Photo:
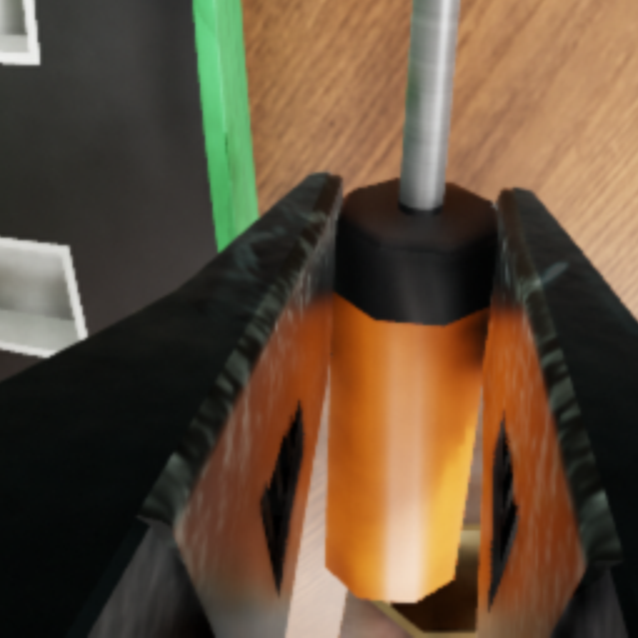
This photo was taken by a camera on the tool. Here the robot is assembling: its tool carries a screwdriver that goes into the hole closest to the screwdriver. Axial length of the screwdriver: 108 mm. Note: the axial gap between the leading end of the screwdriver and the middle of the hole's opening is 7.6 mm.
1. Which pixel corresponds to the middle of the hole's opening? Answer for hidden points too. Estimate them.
[456, 579]
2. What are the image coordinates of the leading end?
[390, 560]
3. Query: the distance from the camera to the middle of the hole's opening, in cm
14.0 cm
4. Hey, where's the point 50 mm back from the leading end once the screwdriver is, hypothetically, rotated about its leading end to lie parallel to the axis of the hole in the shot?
[371, 285]
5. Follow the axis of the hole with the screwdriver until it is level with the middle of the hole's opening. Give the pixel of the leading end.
[393, 590]
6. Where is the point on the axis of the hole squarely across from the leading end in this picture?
[456, 549]
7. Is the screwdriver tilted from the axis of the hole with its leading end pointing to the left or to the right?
Left
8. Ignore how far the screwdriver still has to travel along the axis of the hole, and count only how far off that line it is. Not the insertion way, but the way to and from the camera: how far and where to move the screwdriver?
1.8 mm farther from the camera
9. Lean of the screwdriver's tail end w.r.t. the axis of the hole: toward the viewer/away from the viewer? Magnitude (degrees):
Away, 1°
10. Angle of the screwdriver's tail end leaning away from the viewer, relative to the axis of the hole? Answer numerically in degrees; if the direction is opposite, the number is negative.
1
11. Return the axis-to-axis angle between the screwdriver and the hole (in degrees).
6°
